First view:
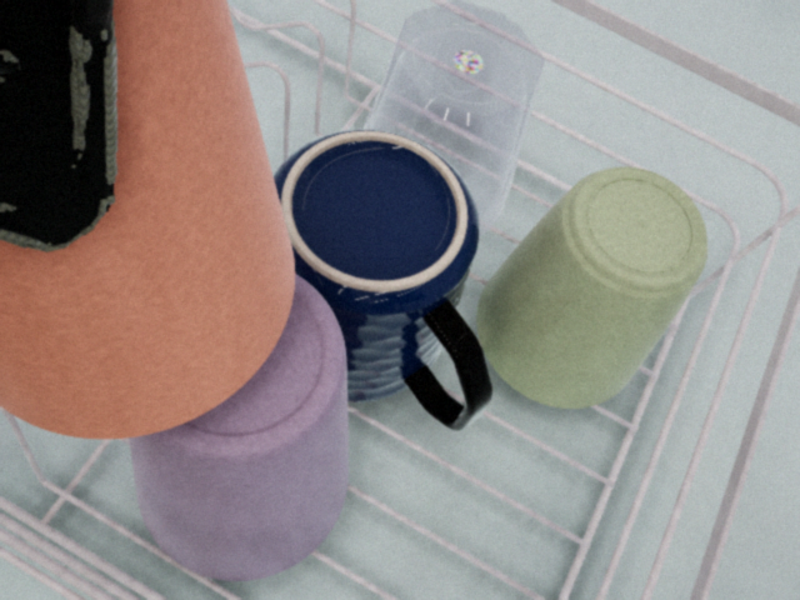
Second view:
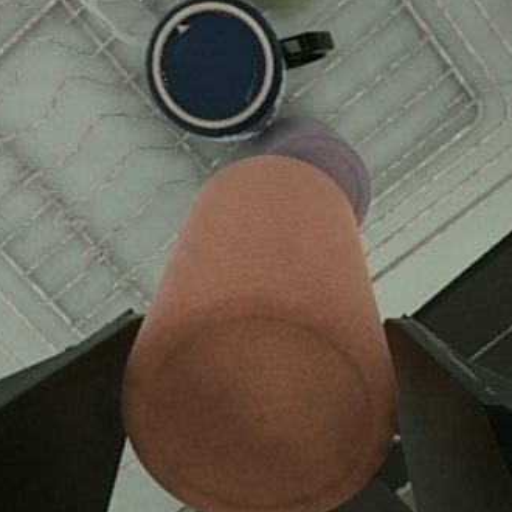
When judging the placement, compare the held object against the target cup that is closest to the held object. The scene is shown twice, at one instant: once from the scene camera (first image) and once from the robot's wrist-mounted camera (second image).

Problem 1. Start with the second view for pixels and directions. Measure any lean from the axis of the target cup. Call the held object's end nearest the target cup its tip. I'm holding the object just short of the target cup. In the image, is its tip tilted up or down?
Up
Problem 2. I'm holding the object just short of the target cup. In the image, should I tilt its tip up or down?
Down
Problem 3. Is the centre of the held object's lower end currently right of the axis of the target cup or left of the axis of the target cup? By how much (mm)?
left, 22.8 mm
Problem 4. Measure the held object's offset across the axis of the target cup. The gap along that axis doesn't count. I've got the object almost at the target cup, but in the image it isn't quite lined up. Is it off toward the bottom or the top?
bottom
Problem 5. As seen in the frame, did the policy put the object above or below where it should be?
Below
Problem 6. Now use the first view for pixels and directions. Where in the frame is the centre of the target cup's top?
(236, 350)
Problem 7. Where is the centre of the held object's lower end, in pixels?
(128, 278)
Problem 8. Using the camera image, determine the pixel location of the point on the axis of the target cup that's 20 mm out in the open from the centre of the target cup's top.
(233, 319)
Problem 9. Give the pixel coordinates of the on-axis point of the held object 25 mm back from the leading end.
(104, 229)
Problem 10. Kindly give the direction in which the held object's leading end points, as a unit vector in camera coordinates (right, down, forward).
[-0.07, 0.44, 0.89]
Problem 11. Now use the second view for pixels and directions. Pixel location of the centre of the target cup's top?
(314, 195)
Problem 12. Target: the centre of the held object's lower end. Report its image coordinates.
(270, 242)
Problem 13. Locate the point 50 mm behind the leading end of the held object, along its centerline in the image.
(267, 281)
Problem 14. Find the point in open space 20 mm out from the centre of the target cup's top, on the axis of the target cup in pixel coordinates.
(318, 201)
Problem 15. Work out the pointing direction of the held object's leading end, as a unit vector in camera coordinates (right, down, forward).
[0.03, -0.26, 0.96]
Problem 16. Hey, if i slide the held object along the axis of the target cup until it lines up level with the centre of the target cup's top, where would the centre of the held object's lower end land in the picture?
(270, 236)
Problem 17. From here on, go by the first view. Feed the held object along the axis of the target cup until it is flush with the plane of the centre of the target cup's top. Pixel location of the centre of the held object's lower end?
(135, 301)
